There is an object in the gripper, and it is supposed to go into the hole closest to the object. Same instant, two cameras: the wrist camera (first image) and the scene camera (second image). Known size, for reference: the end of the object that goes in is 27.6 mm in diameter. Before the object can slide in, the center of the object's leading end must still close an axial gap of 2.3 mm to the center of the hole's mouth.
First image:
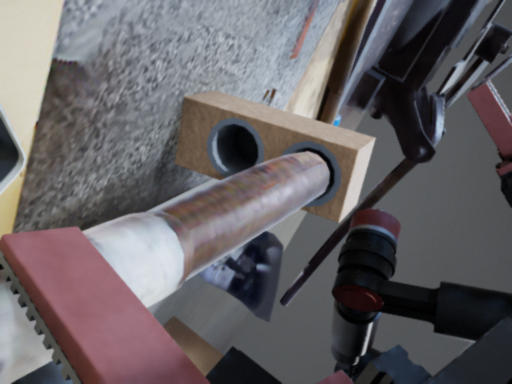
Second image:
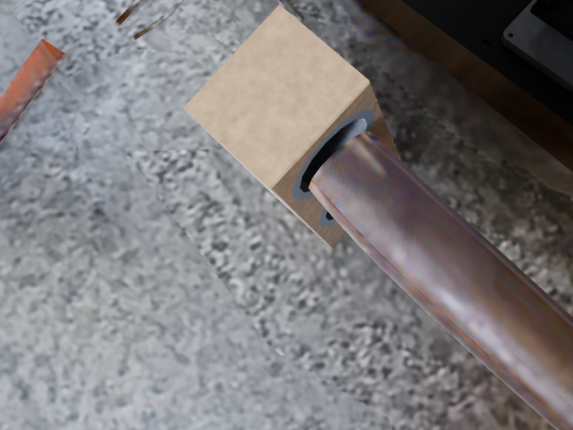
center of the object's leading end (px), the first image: [307, 175]
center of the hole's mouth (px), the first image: [308, 174]
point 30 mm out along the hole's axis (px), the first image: [287, 188]
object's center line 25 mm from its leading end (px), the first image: [288, 184]
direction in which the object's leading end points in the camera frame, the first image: [0.45, -0.20, 0.87]
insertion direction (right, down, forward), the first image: [0.42, -0.26, 0.87]
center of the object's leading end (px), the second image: [338, 160]
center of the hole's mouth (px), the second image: [333, 155]
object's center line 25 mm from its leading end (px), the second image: [396, 217]
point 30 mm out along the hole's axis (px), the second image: [406, 220]
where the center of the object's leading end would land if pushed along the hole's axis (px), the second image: [333, 156]
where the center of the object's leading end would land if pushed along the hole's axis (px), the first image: [308, 174]
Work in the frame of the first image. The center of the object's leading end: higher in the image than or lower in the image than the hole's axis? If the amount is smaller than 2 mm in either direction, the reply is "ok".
ok
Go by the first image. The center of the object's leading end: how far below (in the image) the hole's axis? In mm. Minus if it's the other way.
-0.2
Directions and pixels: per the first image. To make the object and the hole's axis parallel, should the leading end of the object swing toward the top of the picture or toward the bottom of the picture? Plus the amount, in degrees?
2.9 degrees up
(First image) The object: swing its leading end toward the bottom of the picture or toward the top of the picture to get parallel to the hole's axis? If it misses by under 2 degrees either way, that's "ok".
up
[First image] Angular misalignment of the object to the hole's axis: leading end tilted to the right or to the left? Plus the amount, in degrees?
2.2 degrees right
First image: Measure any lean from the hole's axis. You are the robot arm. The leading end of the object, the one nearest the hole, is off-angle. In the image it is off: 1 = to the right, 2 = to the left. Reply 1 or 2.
1
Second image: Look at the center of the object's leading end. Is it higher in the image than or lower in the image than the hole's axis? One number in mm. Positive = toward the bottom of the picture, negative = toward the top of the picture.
0.2
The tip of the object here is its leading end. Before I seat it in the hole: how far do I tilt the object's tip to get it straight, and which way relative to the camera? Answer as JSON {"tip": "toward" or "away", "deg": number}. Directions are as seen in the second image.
{"tip": "away", "deg": 2.5}
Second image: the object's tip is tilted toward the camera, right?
yes
